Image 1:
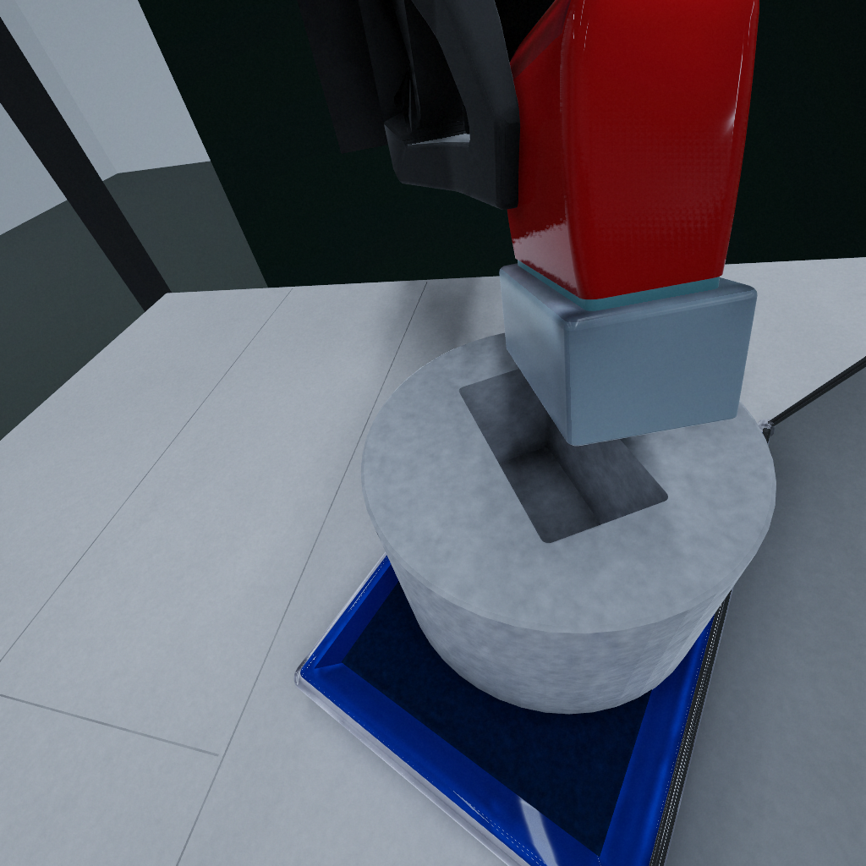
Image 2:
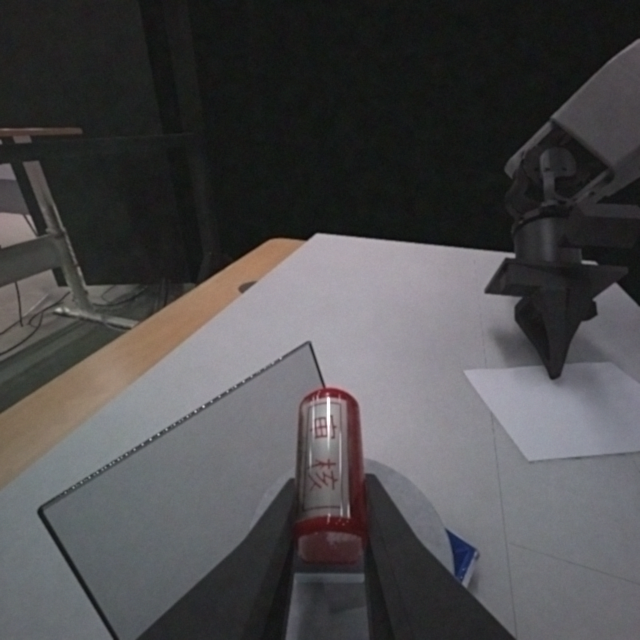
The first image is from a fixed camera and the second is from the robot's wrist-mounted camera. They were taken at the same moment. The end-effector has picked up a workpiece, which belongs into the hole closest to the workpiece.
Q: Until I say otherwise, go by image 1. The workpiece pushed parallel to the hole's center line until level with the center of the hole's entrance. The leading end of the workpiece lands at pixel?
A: (587, 434)

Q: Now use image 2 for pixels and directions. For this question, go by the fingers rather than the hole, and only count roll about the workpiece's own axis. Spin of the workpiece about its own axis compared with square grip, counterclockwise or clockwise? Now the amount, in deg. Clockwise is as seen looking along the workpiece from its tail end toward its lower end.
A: 3° counterclockwise

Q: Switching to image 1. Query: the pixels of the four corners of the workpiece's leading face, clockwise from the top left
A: (505, 348), (609, 329), (741, 418), (570, 448)

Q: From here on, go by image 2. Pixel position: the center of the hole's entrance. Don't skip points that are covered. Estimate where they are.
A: (347, 537)

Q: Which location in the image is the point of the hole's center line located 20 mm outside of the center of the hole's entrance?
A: (349, 507)

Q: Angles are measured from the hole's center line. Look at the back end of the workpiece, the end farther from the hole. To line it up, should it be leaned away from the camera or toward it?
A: Away

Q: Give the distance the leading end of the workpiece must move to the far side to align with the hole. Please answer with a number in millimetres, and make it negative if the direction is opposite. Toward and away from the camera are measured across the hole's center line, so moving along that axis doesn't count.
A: -1

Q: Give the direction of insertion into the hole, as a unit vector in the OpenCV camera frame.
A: [-0.01, 0.87, 0.50]

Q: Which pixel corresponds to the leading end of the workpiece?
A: (328, 508)

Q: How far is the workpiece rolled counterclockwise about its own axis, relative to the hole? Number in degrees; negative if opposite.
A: -11

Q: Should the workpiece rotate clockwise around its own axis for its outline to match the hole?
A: No

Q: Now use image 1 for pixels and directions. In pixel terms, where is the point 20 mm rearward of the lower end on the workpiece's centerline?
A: (594, 259)

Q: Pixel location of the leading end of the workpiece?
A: (594, 374)

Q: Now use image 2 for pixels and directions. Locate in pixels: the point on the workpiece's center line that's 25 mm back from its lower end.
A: (329, 485)

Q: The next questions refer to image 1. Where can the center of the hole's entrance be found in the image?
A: (547, 435)

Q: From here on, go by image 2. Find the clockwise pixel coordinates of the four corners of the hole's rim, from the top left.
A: (308, 490), (361, 482), (398, 599), (328, 614)

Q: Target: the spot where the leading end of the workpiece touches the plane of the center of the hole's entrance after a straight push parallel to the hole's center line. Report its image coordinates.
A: (327, 532)

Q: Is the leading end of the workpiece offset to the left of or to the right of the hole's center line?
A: Left

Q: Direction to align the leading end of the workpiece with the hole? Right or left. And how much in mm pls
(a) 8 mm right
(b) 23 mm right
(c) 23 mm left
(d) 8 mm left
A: a

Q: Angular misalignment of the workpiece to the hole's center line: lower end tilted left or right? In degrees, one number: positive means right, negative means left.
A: -1
